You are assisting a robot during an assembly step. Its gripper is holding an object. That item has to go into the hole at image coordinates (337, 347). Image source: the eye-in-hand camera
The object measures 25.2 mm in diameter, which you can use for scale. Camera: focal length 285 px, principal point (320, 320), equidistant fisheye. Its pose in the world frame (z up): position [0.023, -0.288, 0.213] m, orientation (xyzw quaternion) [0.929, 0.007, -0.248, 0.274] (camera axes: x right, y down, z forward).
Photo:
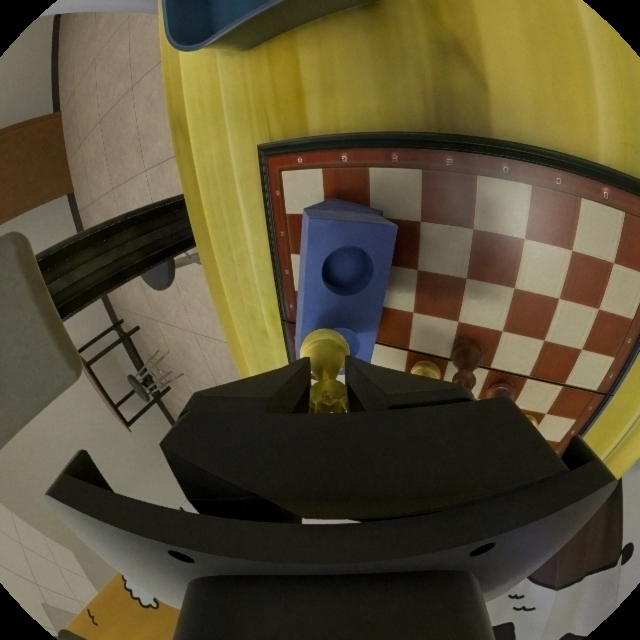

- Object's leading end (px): (324, 346)
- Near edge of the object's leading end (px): (318, 328)
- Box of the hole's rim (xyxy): [314, 327, 360, 365]
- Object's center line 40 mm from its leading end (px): (329, 404)
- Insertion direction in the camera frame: [-0.14, -0.50, 0.86]
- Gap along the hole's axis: 0.0170 m
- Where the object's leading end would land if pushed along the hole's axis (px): (319, 329)
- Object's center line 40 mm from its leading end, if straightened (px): (338, 400)
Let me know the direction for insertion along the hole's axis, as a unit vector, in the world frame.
[-0.59, 0.00, -0.81]
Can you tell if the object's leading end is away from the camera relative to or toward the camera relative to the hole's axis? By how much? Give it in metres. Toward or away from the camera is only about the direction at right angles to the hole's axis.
Toward, 0.0166 m
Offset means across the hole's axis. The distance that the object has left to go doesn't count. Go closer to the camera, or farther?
Farther.
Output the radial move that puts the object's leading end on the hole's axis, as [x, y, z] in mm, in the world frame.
[7.4, -15.5, -5.4]
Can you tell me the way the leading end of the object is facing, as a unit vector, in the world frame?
[-0.50, 0.03, -0.86]
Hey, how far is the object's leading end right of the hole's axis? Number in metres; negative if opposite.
-0.0070
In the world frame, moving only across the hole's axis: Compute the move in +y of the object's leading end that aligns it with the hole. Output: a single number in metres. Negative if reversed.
-0.0155
